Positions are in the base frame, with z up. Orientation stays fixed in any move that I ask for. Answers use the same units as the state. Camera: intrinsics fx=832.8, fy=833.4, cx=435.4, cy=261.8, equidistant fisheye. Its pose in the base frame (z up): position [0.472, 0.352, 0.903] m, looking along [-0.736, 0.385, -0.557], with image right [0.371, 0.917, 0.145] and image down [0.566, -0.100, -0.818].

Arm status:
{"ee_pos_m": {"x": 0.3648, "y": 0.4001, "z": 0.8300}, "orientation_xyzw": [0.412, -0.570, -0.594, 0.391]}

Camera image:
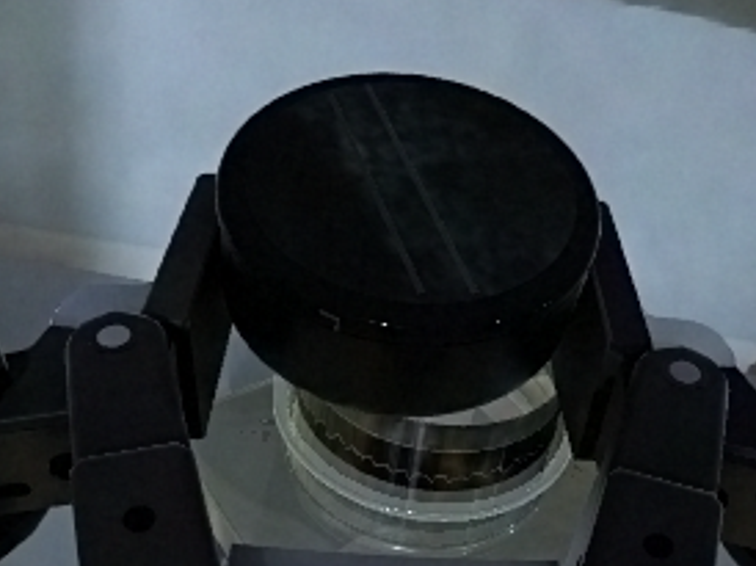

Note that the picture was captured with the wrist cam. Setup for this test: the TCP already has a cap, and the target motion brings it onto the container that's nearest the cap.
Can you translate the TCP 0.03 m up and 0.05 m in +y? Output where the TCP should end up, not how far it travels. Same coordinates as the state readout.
{"x": 0.3648, "y": 0.4501, "z": 0.8600}
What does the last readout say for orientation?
[0.412, -0.570, -0.594, 0.391]
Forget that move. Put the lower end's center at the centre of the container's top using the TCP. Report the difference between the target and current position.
{"x": 0.0001, "y": 0.0093, "z": -0.0127}
